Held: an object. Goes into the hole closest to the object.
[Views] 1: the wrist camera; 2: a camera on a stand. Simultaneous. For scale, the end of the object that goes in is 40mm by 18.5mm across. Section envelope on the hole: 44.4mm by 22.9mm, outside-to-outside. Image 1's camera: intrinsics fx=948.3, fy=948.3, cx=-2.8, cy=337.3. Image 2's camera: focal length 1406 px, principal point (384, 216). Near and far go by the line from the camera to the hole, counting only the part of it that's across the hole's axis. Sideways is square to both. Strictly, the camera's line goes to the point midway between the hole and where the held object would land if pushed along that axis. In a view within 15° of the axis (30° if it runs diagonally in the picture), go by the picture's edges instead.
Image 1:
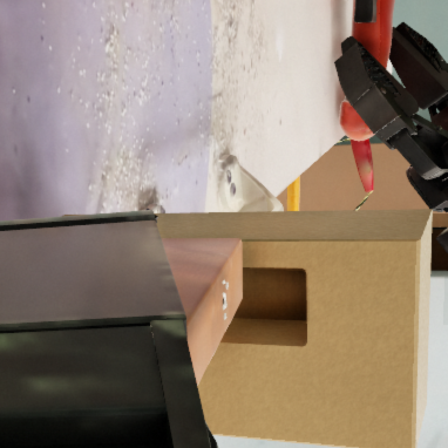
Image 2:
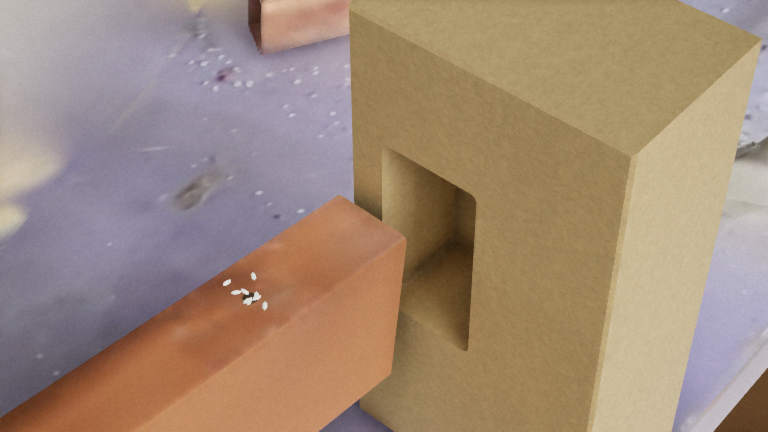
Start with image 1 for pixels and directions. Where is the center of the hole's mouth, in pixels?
(227, 305)

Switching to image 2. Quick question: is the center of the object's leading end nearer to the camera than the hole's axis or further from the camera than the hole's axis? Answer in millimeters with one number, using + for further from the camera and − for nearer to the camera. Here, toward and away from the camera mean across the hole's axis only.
19

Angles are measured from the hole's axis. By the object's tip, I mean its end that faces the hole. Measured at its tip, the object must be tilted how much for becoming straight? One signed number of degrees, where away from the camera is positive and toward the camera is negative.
-4.7°

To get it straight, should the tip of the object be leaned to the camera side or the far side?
Lean it 4.7° to the camera side.

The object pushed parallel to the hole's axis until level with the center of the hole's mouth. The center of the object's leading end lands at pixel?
(381, 273)

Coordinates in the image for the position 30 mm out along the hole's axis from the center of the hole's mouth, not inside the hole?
(323, 341)

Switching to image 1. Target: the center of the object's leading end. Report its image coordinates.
(171, 269)

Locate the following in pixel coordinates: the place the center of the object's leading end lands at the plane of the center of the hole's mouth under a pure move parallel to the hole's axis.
(176, 265)

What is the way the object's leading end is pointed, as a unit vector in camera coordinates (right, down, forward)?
[0.37, -0.31, 0.88]

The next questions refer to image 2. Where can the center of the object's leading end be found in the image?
(364, 287)

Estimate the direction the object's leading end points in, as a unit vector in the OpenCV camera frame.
[0.66, -0.46, 0.60]

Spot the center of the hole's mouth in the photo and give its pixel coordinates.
(426, 252)

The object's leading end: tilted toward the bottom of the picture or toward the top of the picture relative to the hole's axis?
down

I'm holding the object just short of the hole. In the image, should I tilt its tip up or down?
Up

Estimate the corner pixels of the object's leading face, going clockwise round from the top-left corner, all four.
(337, 192), (407, 237), (390, 376), (327, 331)

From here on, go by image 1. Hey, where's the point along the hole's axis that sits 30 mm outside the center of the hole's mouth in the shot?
(198, 338)
